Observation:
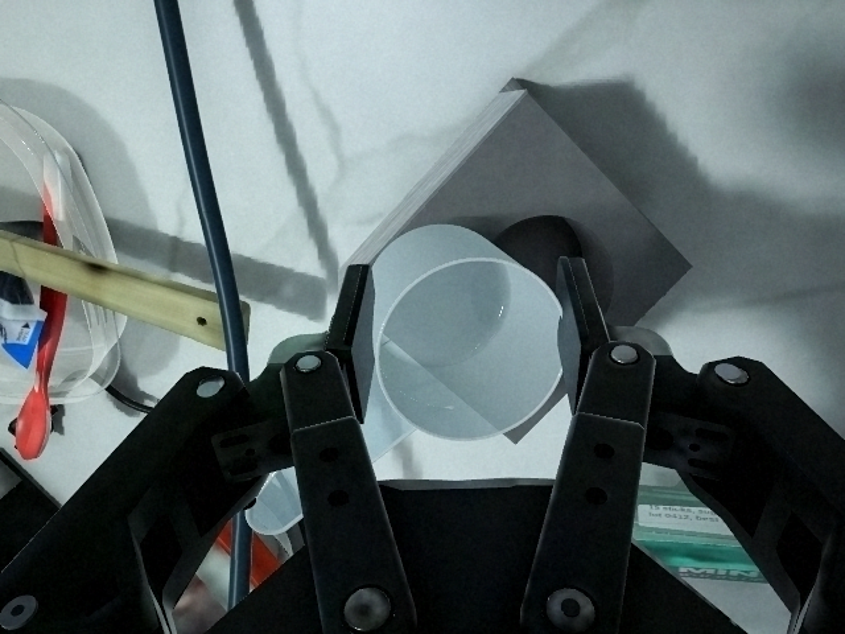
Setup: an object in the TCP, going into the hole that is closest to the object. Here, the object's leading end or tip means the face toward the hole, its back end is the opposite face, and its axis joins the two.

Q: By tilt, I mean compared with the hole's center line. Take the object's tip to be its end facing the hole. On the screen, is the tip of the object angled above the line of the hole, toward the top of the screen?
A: Yes
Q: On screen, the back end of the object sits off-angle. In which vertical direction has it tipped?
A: Down
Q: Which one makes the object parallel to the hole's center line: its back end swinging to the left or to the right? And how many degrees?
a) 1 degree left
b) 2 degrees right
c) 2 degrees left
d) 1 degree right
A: c
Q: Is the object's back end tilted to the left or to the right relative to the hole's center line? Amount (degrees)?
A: Right, 2 degrees
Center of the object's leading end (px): [437, 295]
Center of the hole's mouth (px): [543, 288]
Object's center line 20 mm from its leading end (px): [450, 316]
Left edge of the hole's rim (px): [471, 291]
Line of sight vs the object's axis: 20 degrees
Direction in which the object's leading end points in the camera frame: [-0.17, -0.32, 0.93]
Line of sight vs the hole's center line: 23 degrees
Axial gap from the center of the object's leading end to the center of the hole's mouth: 8 mm
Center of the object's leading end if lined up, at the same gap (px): [550, 295]
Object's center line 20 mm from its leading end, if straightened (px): [447, 314]
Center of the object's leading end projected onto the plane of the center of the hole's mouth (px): [433, 289]
